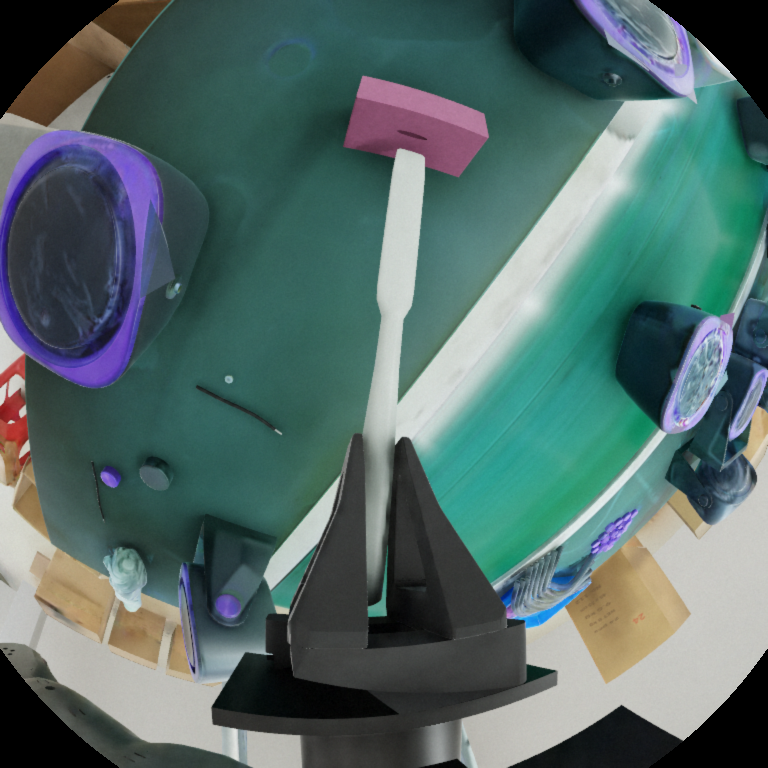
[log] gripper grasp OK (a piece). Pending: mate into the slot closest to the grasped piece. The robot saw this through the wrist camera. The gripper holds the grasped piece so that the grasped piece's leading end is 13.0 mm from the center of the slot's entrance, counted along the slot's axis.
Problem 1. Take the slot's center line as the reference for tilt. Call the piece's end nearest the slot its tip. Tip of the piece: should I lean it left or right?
Left.
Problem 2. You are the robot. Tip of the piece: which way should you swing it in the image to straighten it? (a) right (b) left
b
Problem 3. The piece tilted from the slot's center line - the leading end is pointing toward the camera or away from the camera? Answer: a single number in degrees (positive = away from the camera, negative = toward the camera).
-2
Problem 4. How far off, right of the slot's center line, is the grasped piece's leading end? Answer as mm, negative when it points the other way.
0.2
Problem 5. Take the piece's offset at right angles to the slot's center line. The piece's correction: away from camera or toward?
Toward the camera.
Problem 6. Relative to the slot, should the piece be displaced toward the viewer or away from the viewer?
Toward the viewer
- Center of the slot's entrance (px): (412, 135)
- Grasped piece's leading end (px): (411, 151)
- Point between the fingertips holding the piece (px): (378, 440)
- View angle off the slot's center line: 38°
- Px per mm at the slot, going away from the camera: 1.2
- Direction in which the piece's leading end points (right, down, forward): [0.11, -0.99, 0.11]
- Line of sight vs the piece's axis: 42°
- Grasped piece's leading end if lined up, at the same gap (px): (411, 147)
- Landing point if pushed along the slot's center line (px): (412, 138)
